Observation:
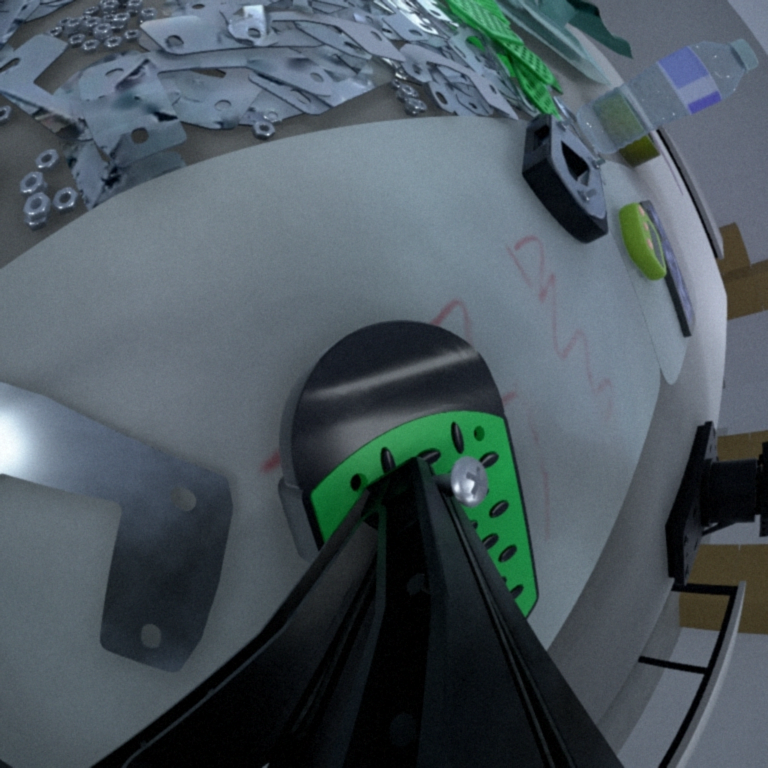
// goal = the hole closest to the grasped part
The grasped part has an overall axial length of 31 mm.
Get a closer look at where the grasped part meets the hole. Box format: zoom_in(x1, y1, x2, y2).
zoom_in(310, 400, 490, 580)
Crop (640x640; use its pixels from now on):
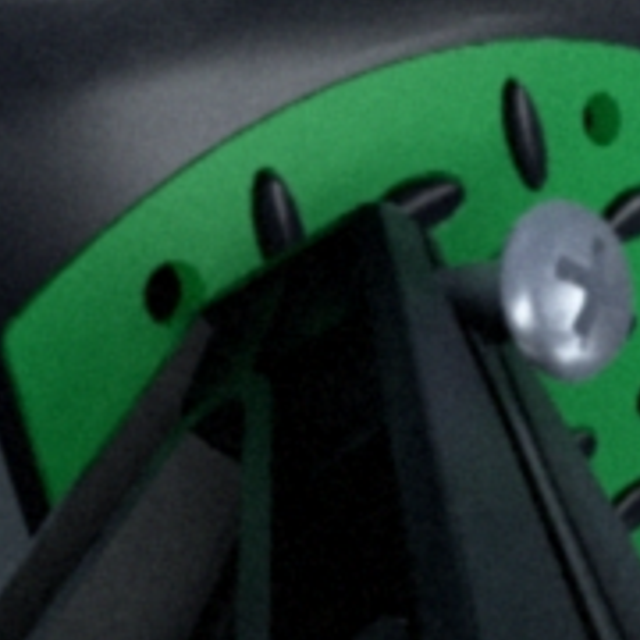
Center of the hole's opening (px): (175, 295)
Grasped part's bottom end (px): (196, 339)
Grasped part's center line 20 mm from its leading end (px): (420, 312)
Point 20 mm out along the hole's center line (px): (368, 322)
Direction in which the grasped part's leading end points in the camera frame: [-0.57, 0.30, 0.76]
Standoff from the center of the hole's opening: 2.1 mm
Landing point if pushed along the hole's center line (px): (180, 336)
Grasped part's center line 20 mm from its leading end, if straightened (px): (400, 378)
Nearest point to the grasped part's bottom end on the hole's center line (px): (191, 297)
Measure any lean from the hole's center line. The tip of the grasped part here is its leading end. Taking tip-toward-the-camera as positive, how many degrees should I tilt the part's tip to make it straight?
-2 degrees
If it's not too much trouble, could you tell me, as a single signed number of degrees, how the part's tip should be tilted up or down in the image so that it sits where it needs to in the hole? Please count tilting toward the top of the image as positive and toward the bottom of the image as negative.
+9°
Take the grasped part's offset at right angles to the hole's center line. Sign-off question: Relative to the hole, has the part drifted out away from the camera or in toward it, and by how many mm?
Out away from the camera, 0.9 mm
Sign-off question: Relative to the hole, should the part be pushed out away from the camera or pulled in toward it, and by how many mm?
In toward the camera, 0.9 mm
